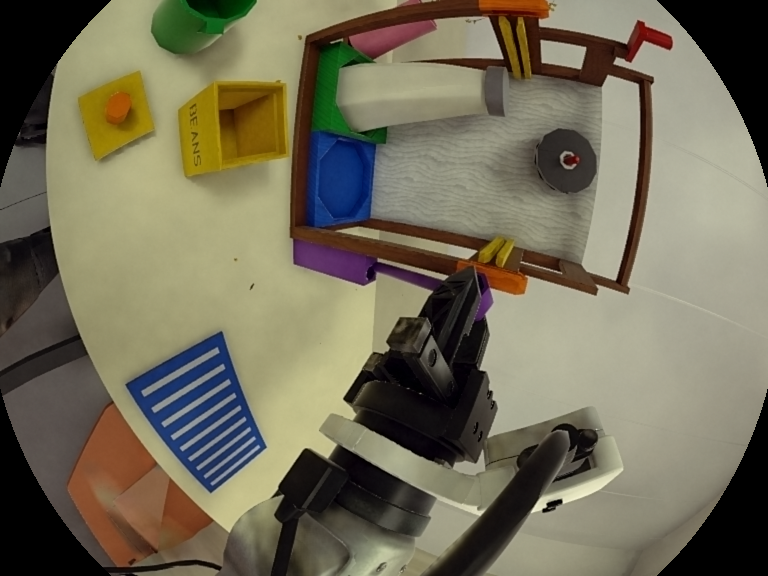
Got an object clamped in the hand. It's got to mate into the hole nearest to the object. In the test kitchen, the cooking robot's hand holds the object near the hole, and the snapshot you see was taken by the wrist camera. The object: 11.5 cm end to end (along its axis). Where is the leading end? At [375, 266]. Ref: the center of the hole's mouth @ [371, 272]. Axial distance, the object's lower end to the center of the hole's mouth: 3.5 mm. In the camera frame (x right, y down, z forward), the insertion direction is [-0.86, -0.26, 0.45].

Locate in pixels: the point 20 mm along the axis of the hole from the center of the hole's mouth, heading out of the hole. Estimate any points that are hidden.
[390, 278]
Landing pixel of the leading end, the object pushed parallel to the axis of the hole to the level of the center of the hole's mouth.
[372, 265]
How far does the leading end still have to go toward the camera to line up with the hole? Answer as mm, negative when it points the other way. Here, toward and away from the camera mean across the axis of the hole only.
-2
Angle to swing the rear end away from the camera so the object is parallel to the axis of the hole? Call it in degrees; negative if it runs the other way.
27
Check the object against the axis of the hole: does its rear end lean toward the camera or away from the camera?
toward
